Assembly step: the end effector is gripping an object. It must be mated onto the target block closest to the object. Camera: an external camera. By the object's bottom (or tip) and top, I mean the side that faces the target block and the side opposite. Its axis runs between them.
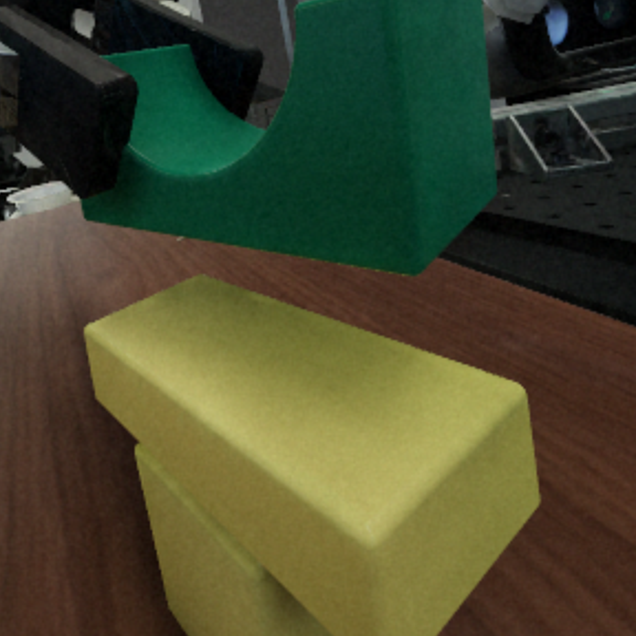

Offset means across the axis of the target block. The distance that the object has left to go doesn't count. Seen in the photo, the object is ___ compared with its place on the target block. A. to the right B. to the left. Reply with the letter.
A
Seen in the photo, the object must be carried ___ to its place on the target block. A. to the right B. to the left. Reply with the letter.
B
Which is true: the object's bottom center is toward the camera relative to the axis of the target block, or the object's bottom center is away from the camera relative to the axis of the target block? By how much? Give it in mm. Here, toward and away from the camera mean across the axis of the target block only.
away, 10 mm
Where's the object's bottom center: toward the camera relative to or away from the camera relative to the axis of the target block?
away
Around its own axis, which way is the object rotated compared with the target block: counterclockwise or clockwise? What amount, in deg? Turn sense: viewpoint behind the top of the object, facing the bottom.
counterclockwise, 10°
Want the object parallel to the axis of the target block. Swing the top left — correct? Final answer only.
yes
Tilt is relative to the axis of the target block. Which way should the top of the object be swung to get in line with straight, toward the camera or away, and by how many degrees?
Away from the camera, 2°
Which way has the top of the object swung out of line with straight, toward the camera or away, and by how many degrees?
Toward the camera, 2°
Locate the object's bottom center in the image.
(257, 211)
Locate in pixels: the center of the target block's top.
(246, 346)
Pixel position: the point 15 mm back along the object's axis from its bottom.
(243, 121)
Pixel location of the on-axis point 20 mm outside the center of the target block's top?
(221, 217)
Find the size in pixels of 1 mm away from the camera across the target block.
3.6
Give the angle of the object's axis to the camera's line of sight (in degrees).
73°
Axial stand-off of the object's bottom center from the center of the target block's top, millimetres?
17 mm
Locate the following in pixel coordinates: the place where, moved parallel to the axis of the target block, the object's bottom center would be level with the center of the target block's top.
(276, 310)
